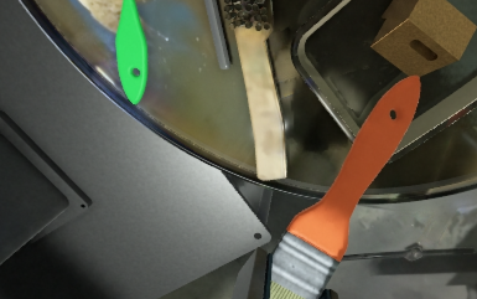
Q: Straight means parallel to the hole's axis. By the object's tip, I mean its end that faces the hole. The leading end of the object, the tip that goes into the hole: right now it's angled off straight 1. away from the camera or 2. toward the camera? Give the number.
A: 2

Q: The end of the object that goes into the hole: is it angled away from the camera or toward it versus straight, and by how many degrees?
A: Toward the camera, 2.4°

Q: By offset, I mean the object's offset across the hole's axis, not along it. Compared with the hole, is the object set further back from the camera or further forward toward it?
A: Further back

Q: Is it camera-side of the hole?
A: No.

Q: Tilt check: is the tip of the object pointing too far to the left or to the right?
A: right

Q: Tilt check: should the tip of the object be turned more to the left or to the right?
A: left

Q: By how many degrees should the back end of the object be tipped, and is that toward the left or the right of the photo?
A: 2.4°, toward the right.

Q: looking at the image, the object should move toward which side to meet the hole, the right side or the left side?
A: the left side

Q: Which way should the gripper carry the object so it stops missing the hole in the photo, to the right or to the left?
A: It should carry it to the left.
